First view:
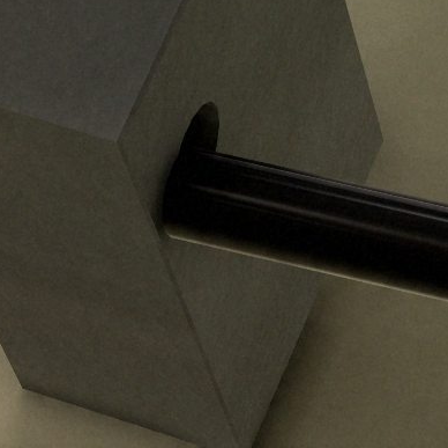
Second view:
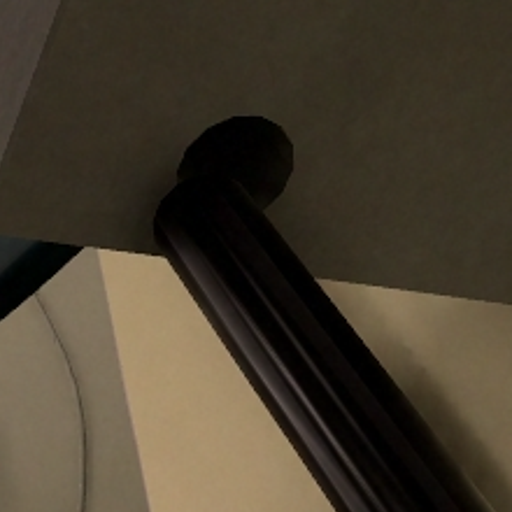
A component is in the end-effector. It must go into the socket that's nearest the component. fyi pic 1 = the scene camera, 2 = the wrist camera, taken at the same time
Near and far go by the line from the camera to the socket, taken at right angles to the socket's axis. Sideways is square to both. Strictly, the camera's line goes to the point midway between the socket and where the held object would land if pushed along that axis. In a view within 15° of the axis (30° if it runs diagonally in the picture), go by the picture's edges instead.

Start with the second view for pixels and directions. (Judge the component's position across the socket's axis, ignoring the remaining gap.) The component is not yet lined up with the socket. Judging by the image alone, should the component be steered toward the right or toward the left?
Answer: Toward the right
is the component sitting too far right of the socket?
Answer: no
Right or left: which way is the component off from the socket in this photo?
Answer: It's off to the left.
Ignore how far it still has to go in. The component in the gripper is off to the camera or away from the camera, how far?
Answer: Away from the camera, 2.2 mm.
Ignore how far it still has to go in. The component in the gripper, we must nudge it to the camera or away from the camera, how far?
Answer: To the camera, 2.2 mm.
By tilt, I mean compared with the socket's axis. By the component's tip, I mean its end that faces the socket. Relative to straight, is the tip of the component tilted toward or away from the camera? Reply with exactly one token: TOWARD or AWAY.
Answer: AWAY
